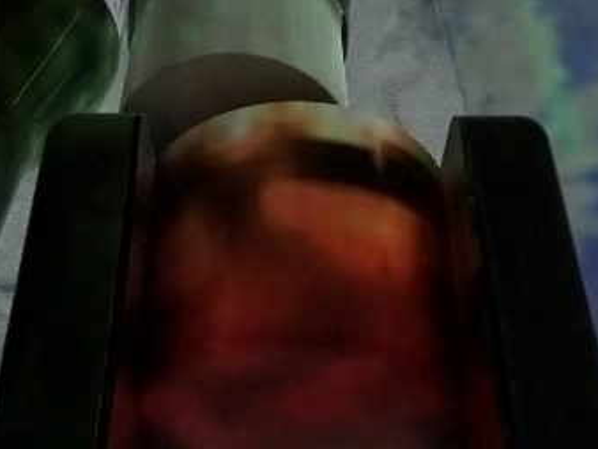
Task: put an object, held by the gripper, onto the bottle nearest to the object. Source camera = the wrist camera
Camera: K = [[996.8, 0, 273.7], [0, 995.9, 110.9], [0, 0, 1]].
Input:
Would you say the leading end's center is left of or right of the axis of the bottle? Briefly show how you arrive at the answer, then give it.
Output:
Leading end at (295, 208), bottle at (233, 150)
Gap along the axis ≈ 7.9 mm
Pushed straight on, it lands at (293, 147)
Its miss has a component of 60.4 px right
Scale that way ≈ 11.21 px/mm
Offset = 60.4 / 11.21 = 5.4 mm
So: Right

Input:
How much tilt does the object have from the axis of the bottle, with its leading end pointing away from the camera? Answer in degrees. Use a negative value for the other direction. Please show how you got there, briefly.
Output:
If it were straight, the object would be seen about 44° from end-on
It's seen about 50° from end-on
Its back end leans 50 - 44 = 6° farther from the camera, so its leading end points closer to the camera
So: -6
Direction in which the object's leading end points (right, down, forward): [0.01, -0.70, 0.72]
